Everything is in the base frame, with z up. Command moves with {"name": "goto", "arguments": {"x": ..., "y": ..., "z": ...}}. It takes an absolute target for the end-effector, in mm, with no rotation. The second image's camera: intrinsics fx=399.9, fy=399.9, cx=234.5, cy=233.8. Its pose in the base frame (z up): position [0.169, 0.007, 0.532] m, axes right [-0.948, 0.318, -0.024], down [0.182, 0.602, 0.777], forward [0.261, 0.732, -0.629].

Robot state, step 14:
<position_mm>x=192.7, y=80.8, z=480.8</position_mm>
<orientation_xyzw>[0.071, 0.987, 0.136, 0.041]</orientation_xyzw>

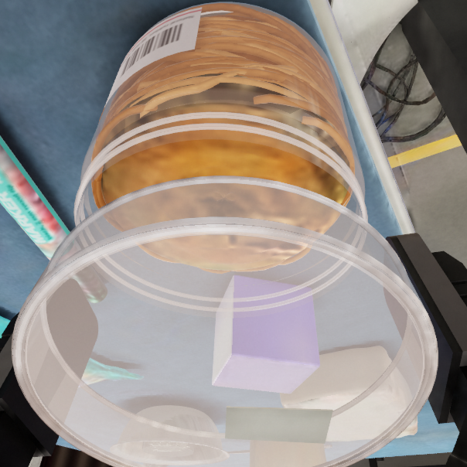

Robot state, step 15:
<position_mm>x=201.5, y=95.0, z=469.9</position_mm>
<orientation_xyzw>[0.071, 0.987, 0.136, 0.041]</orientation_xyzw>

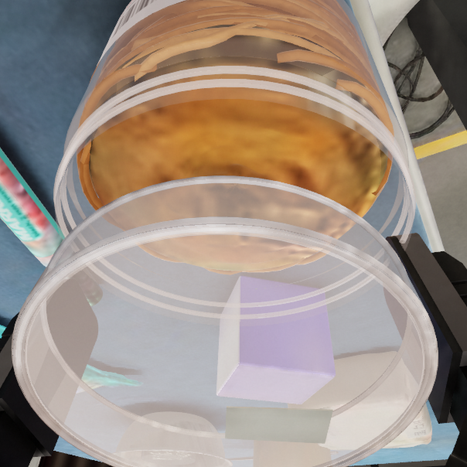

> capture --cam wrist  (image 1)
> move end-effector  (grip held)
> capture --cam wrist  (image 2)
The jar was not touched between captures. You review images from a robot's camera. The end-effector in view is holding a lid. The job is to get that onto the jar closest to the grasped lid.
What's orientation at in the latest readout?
[0.071, 0.987, 0.136, 0.041]

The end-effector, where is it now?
x=201.5, y=95.0, z=469.9
